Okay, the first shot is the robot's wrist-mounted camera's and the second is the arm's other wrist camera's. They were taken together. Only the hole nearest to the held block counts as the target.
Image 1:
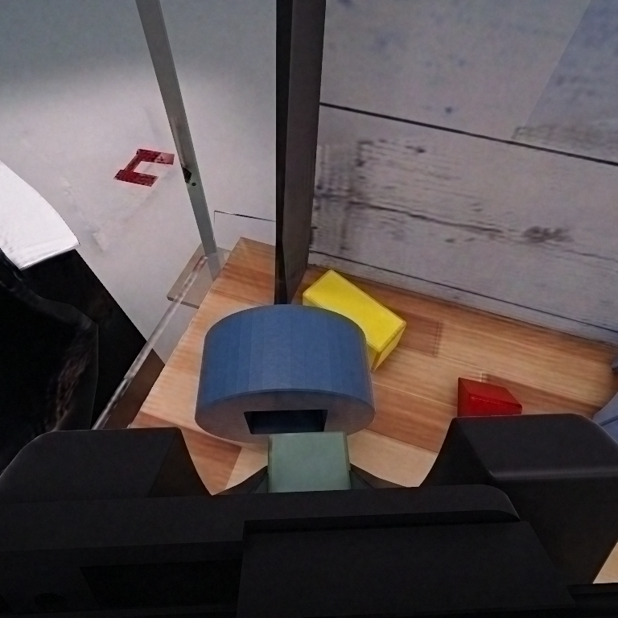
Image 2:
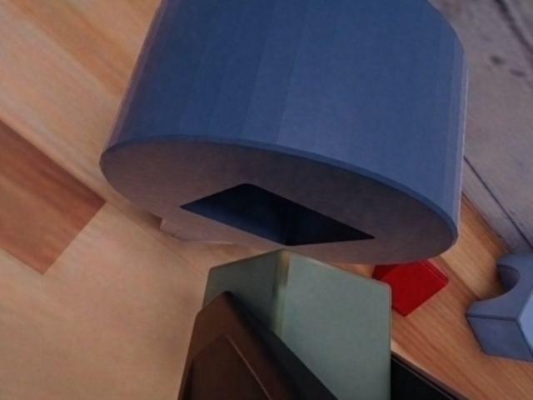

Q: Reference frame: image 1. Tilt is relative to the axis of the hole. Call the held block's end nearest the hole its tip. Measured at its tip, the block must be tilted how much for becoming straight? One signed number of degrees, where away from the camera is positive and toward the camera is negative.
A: -7°
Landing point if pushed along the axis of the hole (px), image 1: x=305, y=421
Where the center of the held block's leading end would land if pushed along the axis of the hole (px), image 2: x=304, y=231
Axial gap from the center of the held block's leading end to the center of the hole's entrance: 9.9 mm
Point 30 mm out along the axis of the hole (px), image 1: x=286, y=501
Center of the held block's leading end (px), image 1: x=306, y=445
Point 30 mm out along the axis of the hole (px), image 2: x=241, y=362
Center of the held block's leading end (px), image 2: x=296, y=274

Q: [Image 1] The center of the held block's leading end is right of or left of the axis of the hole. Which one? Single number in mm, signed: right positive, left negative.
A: 8.2

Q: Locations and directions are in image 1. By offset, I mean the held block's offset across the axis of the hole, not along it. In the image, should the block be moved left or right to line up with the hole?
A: Left
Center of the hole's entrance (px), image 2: x=271, y=221
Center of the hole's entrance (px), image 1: x=286, y=422
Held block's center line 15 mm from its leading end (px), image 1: x=308, y=484

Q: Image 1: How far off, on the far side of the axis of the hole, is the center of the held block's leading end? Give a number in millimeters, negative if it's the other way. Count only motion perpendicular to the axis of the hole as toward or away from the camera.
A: -1.9
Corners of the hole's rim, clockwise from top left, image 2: x=177, y=207, x=246, y=181, x=378, y=238, x=287, y=246
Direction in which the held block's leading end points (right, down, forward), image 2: [0.14, -0.91, 0.40]

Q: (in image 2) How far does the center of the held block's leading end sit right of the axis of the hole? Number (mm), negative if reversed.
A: 7.8

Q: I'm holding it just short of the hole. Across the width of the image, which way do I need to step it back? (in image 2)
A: To the left.

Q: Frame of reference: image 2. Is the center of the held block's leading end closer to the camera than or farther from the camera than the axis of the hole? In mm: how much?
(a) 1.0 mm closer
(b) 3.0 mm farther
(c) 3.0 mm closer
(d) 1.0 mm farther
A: b

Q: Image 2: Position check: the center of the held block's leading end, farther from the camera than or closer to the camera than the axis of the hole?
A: Farther
